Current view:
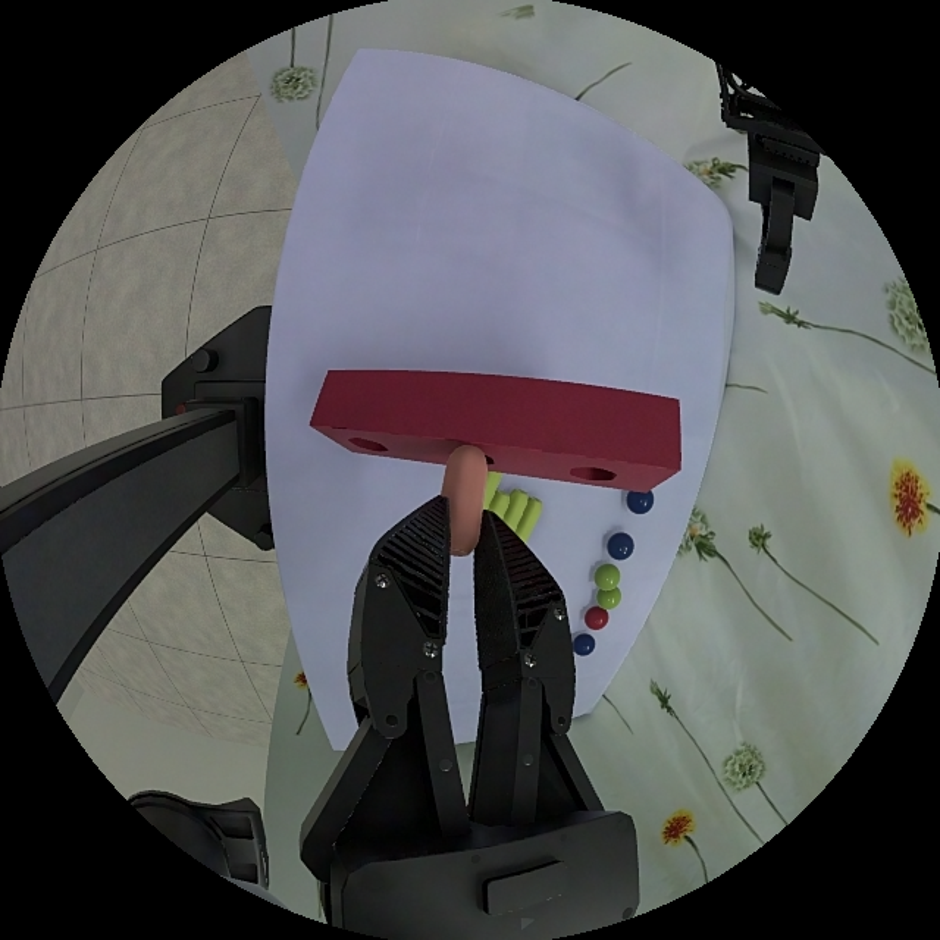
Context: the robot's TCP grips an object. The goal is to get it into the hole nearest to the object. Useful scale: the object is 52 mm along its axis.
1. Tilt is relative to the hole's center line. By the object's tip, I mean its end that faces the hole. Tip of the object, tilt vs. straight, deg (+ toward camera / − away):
-17°

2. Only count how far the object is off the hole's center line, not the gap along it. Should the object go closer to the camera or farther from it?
Farther
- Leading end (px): [469, 452]
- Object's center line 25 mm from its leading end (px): [462, 496]
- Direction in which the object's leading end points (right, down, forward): [0.13, -0.85, 0.50]
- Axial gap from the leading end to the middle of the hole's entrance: 1.8 mm
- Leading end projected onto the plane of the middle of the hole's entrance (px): [470, 448]
